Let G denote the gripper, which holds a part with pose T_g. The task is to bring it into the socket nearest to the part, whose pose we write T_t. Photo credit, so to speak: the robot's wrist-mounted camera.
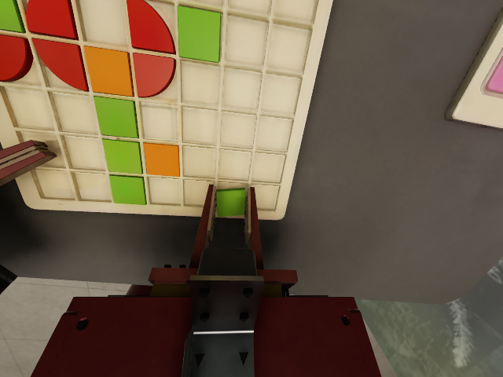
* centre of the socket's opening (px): (231, 196)
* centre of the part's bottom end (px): (231, 201)
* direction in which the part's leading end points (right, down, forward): [-0.07, -0.43, 0.90]
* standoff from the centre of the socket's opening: 1 mm
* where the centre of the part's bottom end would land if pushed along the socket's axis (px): (231, 201)

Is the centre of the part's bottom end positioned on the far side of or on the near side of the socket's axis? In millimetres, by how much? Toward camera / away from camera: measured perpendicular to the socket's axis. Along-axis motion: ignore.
5 mm to the far side

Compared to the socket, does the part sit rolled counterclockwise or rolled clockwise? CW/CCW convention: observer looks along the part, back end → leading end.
counterclockwise

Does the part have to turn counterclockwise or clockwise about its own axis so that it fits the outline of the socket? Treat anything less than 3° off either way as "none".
clockwise

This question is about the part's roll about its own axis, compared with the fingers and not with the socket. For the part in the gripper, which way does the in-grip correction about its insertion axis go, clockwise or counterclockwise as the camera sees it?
clockwise

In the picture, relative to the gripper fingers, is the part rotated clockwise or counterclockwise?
It's rotated counterclockwise.

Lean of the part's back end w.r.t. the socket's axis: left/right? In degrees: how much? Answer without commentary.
0°

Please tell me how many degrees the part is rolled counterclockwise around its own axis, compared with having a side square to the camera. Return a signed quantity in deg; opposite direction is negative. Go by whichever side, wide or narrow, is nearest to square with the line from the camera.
7

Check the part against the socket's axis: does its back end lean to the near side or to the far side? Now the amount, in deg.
1° to the far side

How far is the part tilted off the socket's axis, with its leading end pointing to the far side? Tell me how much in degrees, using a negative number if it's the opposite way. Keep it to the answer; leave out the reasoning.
-1
